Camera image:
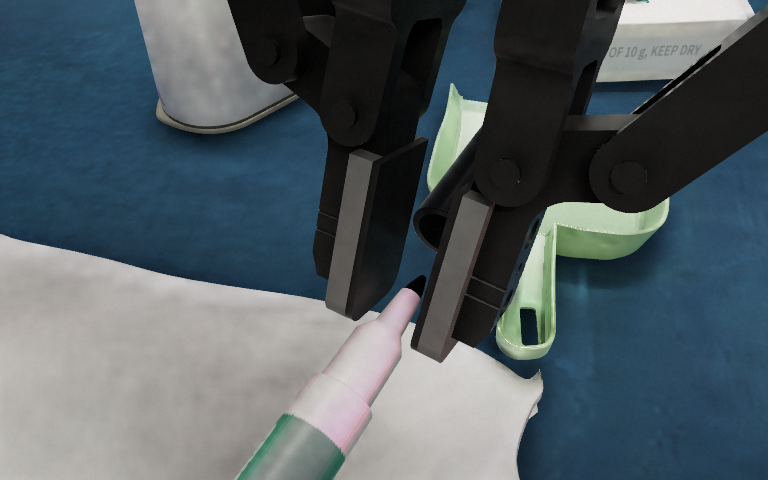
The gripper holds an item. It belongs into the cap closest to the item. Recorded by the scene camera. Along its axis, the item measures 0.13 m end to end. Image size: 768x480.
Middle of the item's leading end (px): x=423, y=277
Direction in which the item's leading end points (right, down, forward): [0.51, -0.67, 0.54]
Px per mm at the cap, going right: 4.4
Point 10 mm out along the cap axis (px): x=422, y=265
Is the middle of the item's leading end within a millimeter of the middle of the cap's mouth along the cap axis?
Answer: No
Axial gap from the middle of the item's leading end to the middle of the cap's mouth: 8.8 mm
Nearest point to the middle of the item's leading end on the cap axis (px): x=424, y=261
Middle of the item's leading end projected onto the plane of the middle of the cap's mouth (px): x=440, y=250
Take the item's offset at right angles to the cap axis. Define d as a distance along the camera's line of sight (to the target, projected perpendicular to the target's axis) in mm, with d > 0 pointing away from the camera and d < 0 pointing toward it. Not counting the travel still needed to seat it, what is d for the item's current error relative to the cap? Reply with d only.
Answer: 6.0
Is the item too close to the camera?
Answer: No.
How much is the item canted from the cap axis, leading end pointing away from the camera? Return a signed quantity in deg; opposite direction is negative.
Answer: 1.0
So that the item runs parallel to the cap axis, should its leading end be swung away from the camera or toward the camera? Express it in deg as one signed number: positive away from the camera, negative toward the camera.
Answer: -1.0
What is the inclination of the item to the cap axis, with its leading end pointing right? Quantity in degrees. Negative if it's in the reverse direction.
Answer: 1.0
